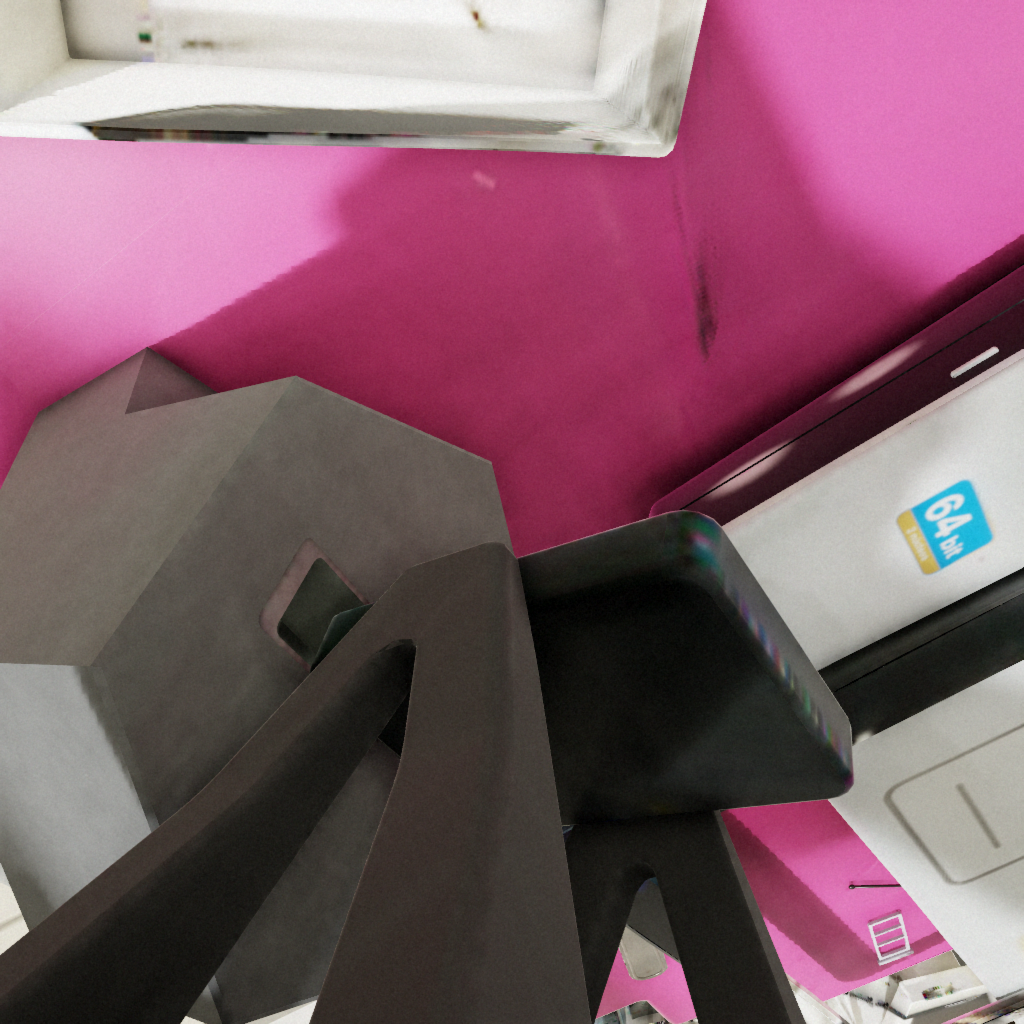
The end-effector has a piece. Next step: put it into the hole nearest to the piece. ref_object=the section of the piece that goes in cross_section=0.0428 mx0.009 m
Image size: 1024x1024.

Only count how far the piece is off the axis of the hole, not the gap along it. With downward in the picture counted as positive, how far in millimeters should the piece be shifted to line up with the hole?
-6.4 mm
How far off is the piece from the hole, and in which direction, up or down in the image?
6.4 mm down
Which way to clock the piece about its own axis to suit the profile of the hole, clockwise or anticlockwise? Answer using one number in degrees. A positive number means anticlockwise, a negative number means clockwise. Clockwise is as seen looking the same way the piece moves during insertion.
1
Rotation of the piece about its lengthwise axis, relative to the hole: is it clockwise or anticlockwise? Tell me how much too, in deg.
1 degree clockwise
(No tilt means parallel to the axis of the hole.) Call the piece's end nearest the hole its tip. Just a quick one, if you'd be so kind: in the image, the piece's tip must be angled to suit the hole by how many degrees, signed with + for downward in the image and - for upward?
-11°
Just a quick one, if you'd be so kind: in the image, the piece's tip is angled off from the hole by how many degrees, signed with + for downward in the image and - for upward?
+11°
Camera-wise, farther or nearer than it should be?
Nearer
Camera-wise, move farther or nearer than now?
Farther
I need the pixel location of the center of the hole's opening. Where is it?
[389, 686]
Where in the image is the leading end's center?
[410, 733]
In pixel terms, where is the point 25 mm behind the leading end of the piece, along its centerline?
[560, 704]
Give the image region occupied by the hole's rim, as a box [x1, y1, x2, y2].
[273, 554, 477, 799]
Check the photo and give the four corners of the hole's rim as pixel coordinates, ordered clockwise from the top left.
[318, 554], [477, 728], [449, 799], [273, 630]
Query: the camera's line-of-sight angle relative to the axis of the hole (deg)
49
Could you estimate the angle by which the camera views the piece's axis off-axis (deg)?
49
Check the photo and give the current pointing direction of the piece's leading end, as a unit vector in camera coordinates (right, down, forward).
[-0.81, 0.27, 0.53]
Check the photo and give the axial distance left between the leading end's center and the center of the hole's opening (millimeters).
9.0
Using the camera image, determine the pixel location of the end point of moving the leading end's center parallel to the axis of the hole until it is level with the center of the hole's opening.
[362, 729]
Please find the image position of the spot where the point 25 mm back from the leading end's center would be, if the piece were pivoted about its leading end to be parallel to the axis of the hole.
[566, 745]
